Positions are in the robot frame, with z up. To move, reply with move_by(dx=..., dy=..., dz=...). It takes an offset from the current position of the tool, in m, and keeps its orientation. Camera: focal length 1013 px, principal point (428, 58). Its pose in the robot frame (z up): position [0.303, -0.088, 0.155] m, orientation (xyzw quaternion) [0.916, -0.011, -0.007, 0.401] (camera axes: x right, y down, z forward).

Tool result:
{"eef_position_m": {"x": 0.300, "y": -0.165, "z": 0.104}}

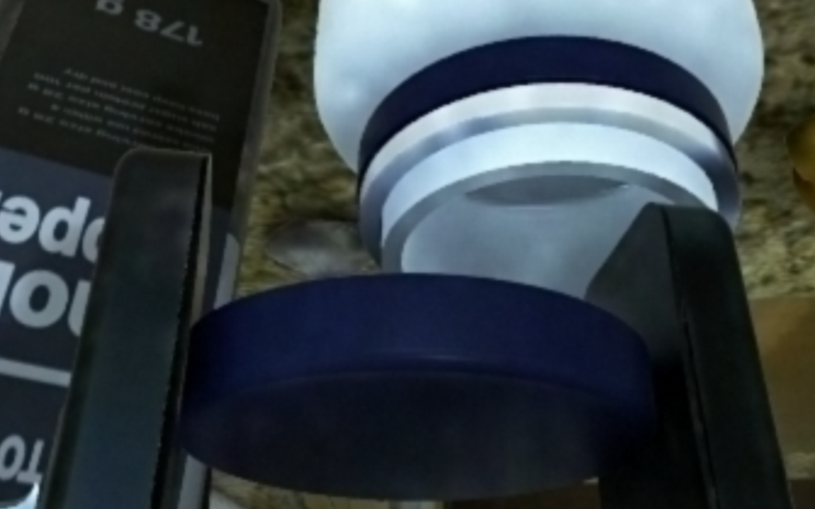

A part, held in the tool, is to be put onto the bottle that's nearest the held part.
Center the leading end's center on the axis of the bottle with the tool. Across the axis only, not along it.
move_by(dx=0.013, dy=-0.007, dz=0.000)
